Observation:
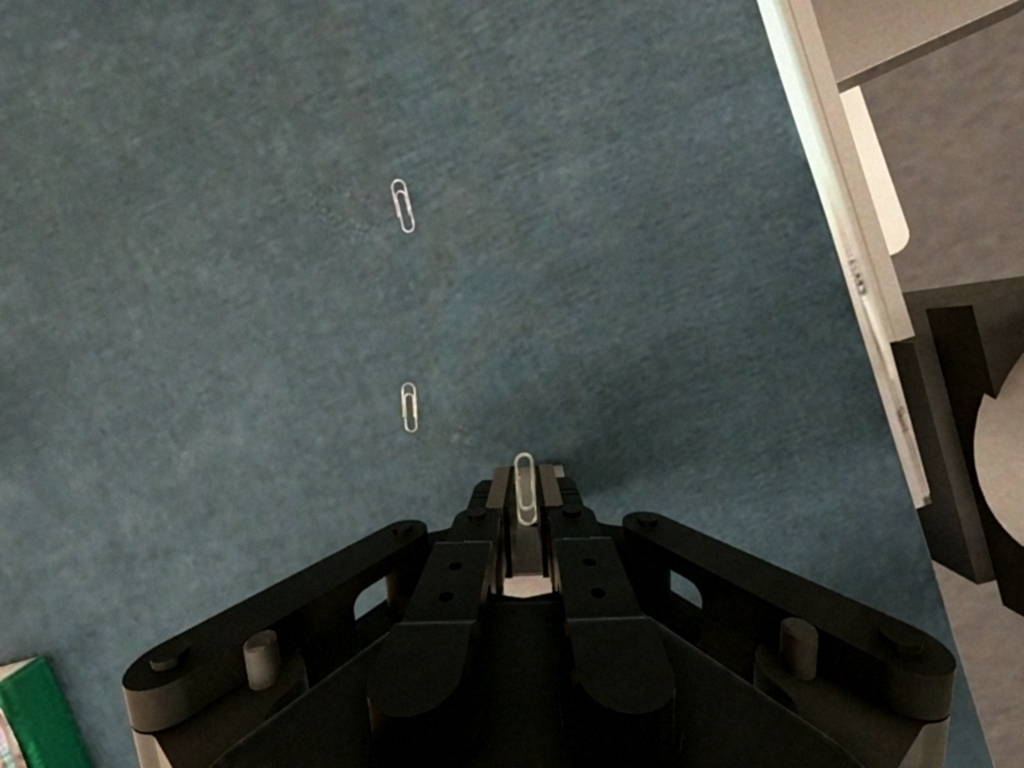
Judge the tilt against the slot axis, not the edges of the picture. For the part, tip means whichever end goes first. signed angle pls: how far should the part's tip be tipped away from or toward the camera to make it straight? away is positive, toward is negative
-5°

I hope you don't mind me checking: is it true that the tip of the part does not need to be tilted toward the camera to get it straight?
No

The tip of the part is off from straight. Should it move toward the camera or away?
toward

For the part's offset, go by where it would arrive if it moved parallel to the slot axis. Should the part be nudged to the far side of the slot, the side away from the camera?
Yes

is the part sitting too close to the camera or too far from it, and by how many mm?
too close to the camera, 2.3 mm

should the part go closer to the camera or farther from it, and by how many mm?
farther from the camera, 2.3 mm

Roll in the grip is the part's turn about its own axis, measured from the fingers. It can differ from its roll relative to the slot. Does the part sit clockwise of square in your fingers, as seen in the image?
No

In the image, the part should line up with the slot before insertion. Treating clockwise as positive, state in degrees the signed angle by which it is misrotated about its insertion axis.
-17°

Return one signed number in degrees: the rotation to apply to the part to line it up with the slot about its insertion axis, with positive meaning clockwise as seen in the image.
17

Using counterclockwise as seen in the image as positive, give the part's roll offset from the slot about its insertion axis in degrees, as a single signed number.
17

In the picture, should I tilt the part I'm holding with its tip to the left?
No

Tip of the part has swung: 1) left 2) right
1

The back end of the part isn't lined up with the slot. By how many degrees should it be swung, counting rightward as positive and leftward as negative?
-2°

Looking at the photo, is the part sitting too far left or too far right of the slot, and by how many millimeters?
Too far left, 6.1 mm

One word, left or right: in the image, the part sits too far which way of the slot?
left
